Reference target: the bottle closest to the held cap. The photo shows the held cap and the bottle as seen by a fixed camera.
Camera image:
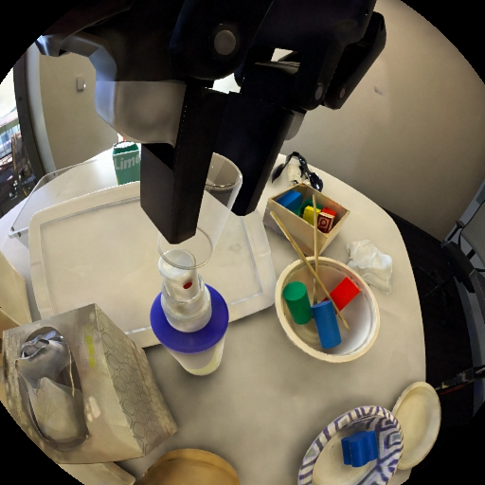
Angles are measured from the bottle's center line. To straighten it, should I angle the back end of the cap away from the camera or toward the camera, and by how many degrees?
Away from the camera, 7.9 degrees

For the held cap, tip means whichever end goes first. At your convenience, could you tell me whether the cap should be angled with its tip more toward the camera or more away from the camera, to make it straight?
Toward

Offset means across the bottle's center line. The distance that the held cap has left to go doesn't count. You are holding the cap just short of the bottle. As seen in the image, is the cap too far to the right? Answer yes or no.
Yes

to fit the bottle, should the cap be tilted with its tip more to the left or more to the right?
right

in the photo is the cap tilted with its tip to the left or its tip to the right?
left

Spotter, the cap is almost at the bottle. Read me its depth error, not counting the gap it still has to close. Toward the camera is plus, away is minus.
-4.0 mm

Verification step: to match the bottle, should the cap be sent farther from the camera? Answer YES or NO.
NO

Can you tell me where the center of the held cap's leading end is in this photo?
[185, 244]

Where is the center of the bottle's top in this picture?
[176, 261]

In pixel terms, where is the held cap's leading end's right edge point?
[212, 244]

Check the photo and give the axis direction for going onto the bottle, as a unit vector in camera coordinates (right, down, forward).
[-0.13, 0.69, 0.71]

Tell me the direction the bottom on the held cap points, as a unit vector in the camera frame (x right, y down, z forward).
[-0.37, 0.60, 0.71]

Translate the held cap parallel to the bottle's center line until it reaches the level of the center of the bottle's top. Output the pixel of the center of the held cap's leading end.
[186, 253]
